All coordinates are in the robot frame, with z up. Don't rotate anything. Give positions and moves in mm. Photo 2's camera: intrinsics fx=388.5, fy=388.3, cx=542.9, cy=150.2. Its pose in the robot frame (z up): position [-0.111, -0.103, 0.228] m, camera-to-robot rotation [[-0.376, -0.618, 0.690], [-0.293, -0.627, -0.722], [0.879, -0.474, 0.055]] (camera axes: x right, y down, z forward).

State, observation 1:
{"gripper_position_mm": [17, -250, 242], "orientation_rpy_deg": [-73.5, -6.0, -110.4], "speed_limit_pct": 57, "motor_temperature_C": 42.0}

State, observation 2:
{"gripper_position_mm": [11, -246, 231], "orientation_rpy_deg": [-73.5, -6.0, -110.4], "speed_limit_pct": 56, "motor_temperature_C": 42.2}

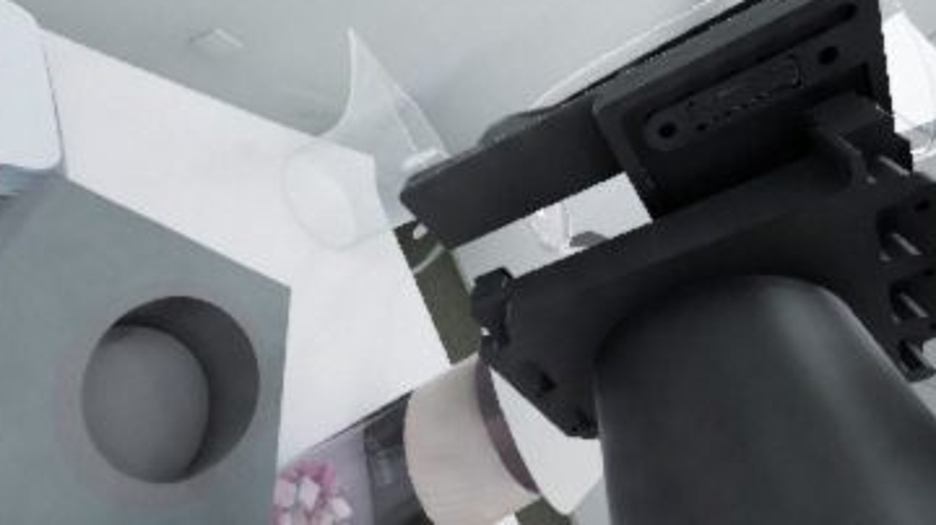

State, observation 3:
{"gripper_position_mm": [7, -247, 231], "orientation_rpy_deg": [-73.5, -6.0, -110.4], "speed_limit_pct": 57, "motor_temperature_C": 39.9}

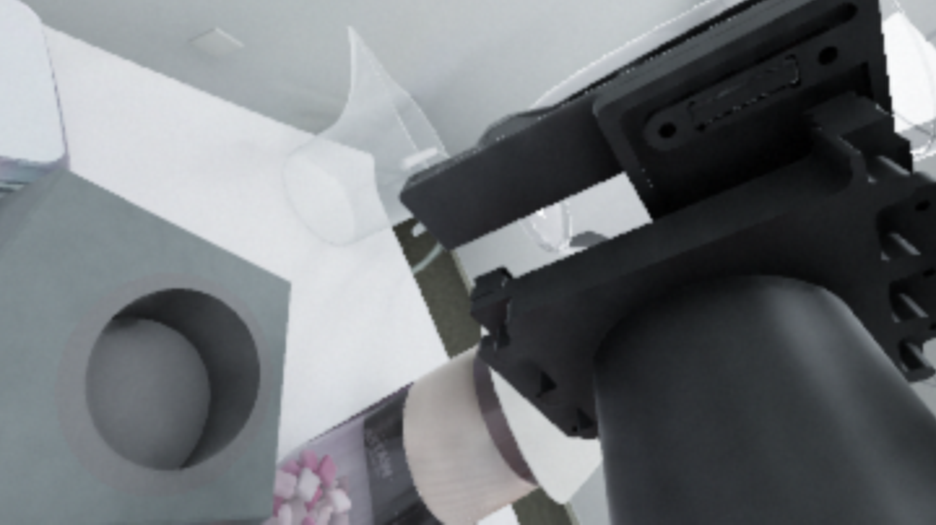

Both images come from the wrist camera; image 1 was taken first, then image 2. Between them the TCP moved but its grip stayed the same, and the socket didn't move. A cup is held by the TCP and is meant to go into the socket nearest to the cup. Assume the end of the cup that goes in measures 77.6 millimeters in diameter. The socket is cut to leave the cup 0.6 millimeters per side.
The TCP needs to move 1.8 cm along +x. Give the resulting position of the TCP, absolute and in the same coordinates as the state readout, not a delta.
[25, -247, 231]
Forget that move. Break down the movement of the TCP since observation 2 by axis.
[-4, -1, 0]
